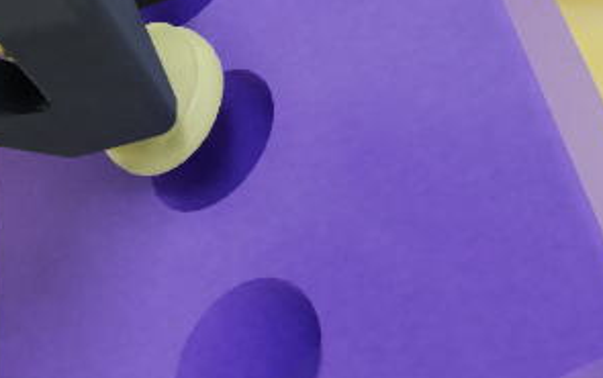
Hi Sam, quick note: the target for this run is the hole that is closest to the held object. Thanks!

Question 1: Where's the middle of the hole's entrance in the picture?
[210, 139]
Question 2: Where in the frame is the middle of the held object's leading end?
[167, 105]
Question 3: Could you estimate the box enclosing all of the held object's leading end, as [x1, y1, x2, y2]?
[113, 37, 225, 176]
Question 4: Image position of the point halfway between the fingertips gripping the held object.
[131, 66]
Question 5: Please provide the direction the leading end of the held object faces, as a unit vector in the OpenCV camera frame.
[0.70, 0.43, 0.57]
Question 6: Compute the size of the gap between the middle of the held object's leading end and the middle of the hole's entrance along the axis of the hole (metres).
0.0059 m
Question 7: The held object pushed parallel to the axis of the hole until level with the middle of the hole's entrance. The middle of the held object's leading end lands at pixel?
[200, 129]
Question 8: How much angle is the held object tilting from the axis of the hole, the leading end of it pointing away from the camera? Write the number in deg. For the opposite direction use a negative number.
4.3
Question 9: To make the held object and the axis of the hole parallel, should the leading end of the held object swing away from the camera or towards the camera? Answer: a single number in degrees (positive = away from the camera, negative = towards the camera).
-4.3
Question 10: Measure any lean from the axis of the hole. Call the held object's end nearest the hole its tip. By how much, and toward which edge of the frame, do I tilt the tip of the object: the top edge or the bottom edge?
4.5° toward the bottom edge
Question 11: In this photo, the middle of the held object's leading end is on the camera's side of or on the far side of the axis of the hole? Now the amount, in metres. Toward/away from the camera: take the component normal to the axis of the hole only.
far side, 0.0025 m
